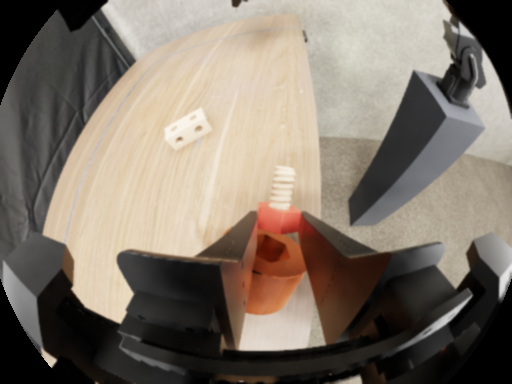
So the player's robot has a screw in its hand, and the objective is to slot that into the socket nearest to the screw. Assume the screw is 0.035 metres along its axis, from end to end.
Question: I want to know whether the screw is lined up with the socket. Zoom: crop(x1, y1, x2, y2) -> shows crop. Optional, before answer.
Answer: crop(220, 150, 360, 290)
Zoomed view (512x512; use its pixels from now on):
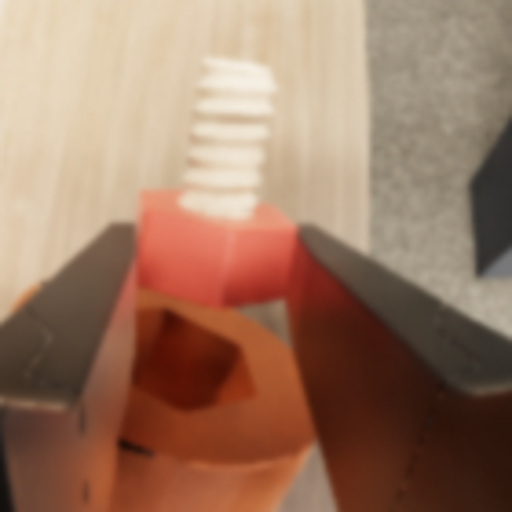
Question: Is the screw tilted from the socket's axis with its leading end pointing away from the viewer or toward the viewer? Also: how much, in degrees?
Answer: toward, 4°
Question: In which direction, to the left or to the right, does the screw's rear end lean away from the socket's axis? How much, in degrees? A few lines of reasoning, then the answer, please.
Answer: Leading end at (203, 279)
30 mm back along its center line: (235, 95)
If it were straight, that would be at (267, 105)
The difference has a component of 34.5 px to the left
At about 6.53 px/mm, that's 34.5 / 6.53 = 5.3 mm
Its rear end leans asin(5.3 / 30) = 10° that way, so its leading end points to the right
Answer: left, 10°
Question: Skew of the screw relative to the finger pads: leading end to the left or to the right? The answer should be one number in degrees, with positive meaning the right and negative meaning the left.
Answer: -8
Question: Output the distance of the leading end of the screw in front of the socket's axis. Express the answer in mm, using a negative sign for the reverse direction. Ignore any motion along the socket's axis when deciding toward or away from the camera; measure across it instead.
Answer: -0.3
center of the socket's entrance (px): (172, 353)
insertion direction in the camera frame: [-0.30, 0.92, 0.25]
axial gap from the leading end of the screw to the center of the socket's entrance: 14.8 mm
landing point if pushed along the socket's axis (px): (174, 353)
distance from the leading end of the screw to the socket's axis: 0.3 mm
